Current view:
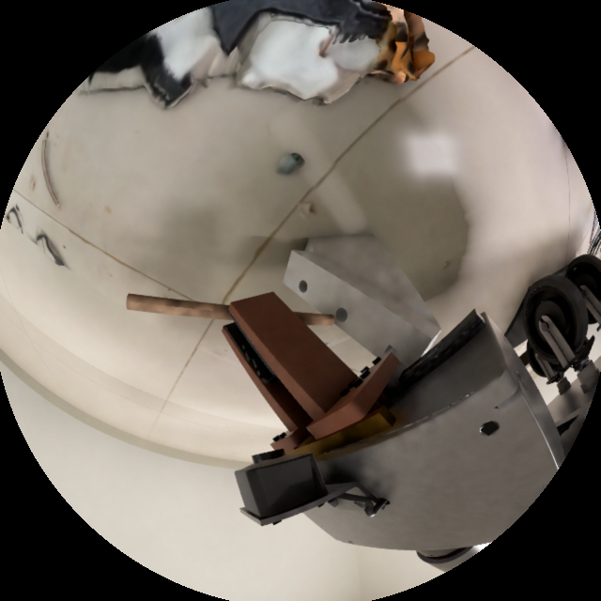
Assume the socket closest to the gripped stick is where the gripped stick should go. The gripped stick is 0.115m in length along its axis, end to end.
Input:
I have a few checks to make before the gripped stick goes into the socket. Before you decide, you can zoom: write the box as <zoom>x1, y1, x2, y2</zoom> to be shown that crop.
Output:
<zoom>270, 260, 370, 360</zoom>
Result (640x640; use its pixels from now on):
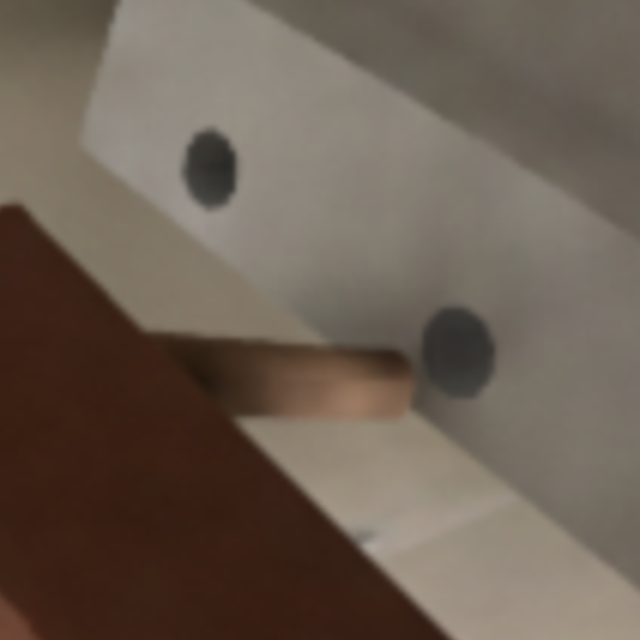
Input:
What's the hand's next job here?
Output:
Tilt the gripped stick's rear end 12° toward the bottom of the picture and 8° to the near side, pivoting on its leading end. Move the gripped stick 2 mm toward the top of the picture and 7 mm to the near side. Then guide it straight in.
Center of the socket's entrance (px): [457, 352]
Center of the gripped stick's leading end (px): [392, 384]
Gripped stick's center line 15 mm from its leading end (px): [268, 376]
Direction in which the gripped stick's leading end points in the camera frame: [0.85, 0.10, 0.52]
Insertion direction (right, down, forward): [0.74, -0.08, 0.67]
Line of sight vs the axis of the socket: 38°
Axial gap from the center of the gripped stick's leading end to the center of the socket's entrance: 3 mm
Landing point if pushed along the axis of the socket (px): [410, 380]
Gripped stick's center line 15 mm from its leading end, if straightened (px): [287, 408]
